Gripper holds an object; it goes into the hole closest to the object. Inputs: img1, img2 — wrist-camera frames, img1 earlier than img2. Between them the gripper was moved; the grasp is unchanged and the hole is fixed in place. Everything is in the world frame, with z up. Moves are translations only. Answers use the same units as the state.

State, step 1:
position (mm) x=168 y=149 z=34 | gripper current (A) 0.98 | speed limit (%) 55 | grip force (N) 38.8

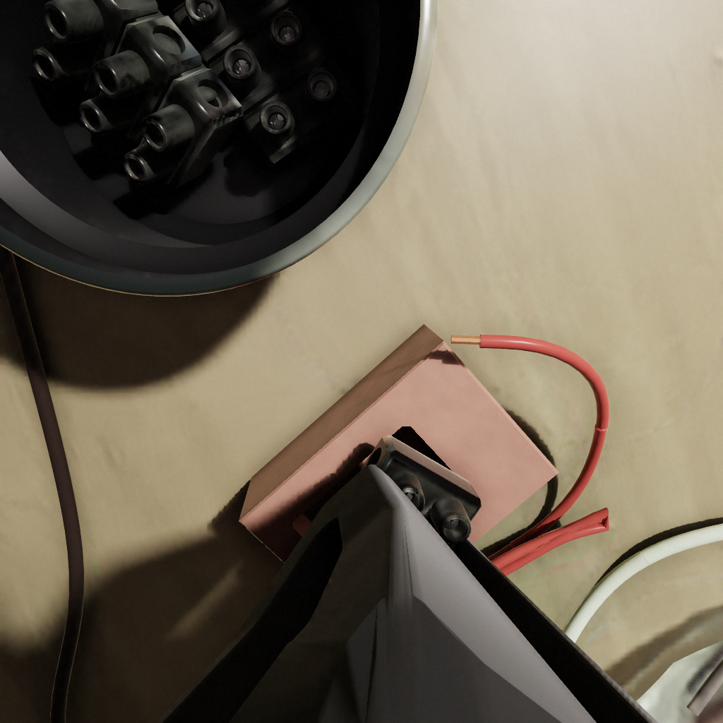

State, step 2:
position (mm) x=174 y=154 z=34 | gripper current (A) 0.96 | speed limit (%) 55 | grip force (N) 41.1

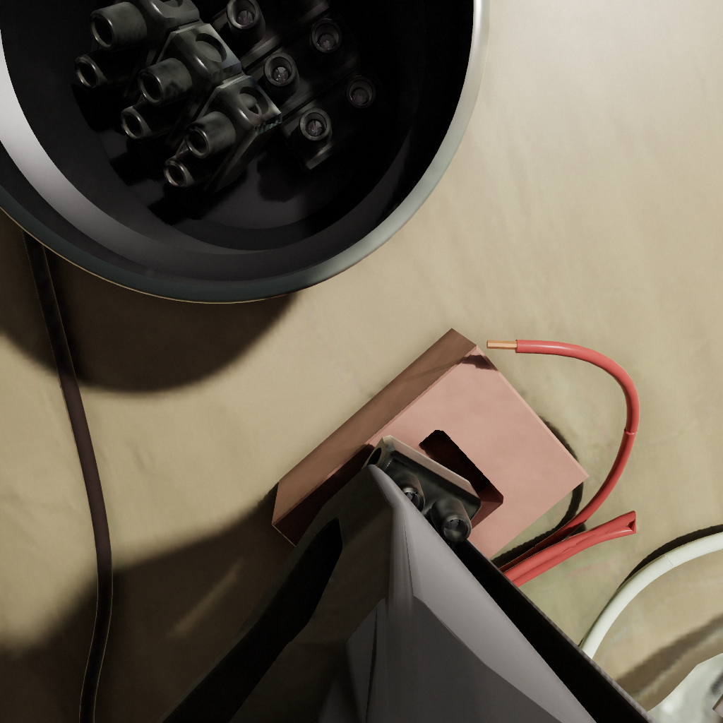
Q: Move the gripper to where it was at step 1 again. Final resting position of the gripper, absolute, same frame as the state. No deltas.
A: x=168 y=149 z=34
